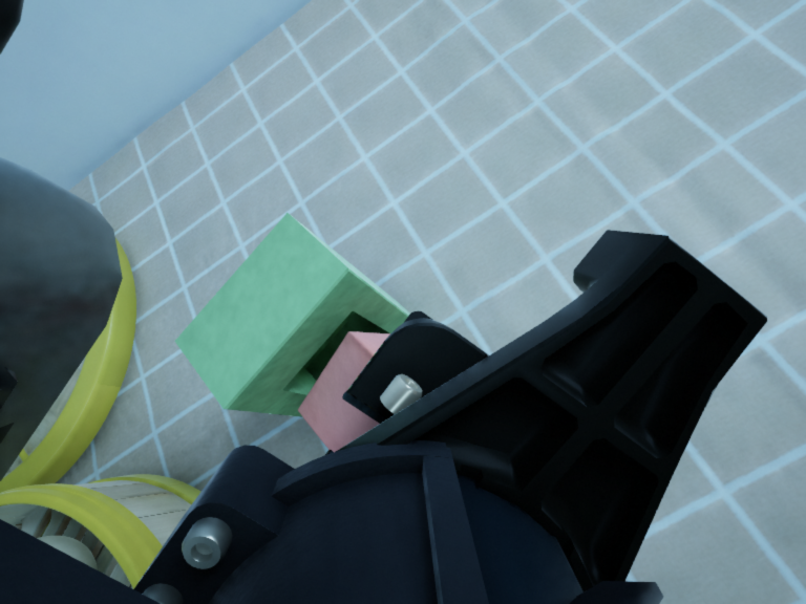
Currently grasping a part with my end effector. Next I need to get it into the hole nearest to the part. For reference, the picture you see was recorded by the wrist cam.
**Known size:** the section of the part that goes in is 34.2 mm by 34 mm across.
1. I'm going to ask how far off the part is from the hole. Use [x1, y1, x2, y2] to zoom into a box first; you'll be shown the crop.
[250, 260, 470, 480]
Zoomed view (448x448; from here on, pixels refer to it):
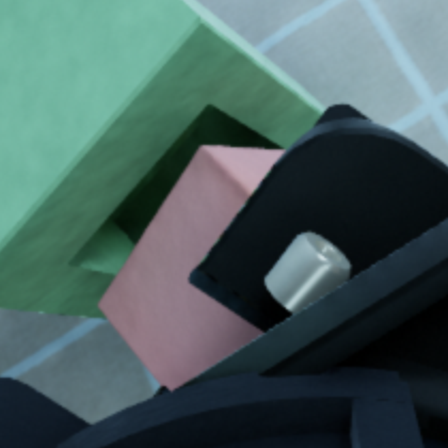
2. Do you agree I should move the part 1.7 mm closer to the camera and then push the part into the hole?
No. That move goes the wrong way. Twist the part 15° clockwise, as seen from its rear end. Shift the part 1.7 mm farther from the camera. Then guide it straight in.
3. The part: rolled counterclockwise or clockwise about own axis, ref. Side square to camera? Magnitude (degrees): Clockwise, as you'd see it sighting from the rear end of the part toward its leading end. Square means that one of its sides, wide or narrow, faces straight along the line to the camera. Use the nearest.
Counterclockwise, 27°
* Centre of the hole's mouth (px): (186, 202)
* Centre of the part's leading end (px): (209, 222)
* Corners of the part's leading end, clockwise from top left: (200, 142), (311, 149), (217, 286), (93, 305)
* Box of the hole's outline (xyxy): [65, 102, 286, 284]
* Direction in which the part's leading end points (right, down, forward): [-0.67, -0.59, 0.46]
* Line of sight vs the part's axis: 64°
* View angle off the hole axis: 64°
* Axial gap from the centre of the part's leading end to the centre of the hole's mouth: 6.8 mm
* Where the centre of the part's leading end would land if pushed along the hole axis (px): (185, 197)
